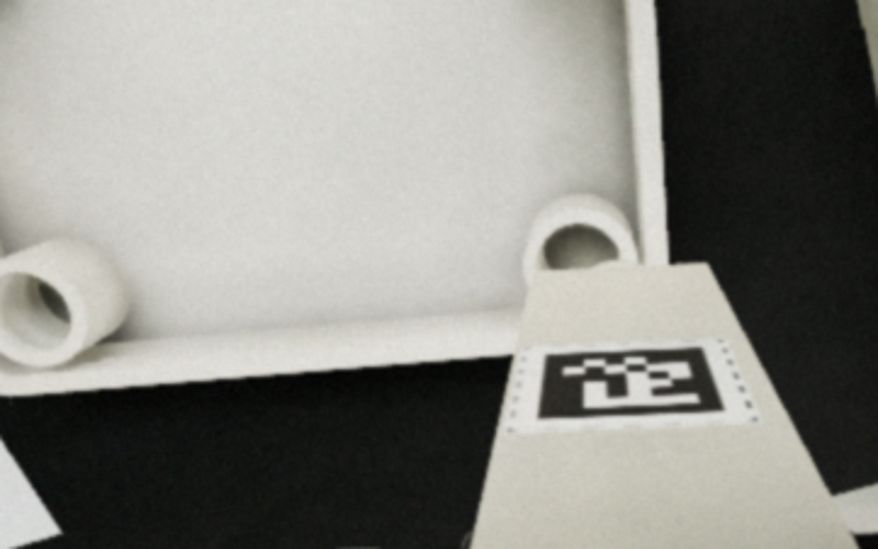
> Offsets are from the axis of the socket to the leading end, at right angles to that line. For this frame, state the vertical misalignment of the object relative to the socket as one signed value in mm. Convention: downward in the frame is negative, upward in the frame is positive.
+9.4 mm

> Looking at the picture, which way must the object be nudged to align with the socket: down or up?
Down

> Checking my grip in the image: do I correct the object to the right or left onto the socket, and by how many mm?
Left, 8.4 mm

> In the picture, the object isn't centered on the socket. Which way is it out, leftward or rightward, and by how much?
Rightward, 8.4 mm
